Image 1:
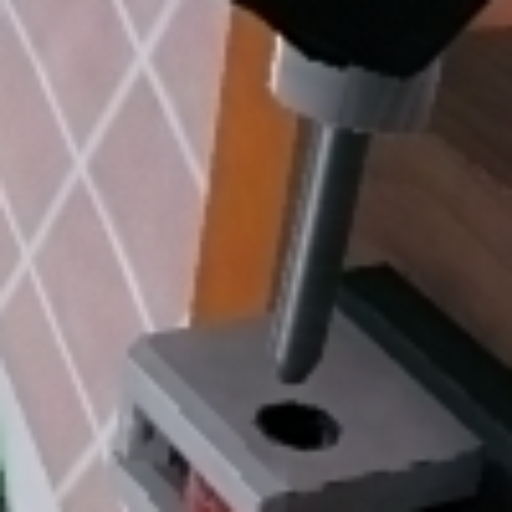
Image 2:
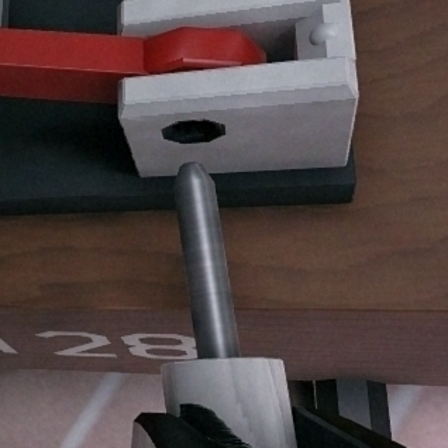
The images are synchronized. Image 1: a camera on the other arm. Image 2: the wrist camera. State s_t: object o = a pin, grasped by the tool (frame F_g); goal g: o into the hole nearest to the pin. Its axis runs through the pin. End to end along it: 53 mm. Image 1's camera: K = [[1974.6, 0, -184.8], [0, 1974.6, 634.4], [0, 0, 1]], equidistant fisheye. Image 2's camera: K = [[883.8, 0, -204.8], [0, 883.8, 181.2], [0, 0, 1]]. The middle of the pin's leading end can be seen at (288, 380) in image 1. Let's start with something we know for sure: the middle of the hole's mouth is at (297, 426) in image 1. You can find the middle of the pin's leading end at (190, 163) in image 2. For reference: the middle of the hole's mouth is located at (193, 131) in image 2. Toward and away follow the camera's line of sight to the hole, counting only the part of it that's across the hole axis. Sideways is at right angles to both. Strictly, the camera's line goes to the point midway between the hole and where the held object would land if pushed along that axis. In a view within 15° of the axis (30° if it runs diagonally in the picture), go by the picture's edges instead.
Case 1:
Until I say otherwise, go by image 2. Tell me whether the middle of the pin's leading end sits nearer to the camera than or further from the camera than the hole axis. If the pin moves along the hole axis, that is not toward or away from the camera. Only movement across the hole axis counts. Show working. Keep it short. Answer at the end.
Image 2: leading end at (190, 163), hole at (193, 131)
Image 1: leading end at (288, 380), hole at (297, 426)
Let g be the gap along the axis, d the offset away from image 2's camera, and s the offset to the right in image 2
s ≈ -0.5 mm
In image 2 it looks 4.3 mm out along the axis: 0.91 g + 0.41 d = 4.3
In image 1 it looks -1.6 mm across the axis (right is positive): 0.82 d - 0.58 s = -1.6
Solving: g = 5.8 mm, d = -2.3 mm
Answer: Nearer
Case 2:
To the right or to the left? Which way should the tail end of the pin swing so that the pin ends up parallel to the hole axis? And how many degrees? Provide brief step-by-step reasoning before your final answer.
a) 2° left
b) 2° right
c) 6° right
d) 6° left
Leading end at (190, 163)
30 mm back along its center line: (224, 393)
If it were straight, that would be at (198, 390)
The difference has a component of 26.0 px to the right
At about 8.94 px/mm, that's 26.0 / 8.94 = 2.9 mm
Its tail end leans asin(2.9 / 30) = 6° that way, so its leading end points to the left
Answer: d
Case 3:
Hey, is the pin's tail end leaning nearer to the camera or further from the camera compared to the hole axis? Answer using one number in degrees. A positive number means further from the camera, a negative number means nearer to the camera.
7
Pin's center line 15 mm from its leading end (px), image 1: (322, 228)
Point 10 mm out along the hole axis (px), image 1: (315, 335)
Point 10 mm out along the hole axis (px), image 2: (195, 199)
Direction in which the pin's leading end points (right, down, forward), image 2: [-0.02, -0.96, 0.28]
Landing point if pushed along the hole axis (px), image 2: (189, 124)
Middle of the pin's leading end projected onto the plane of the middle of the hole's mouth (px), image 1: (279, 432)
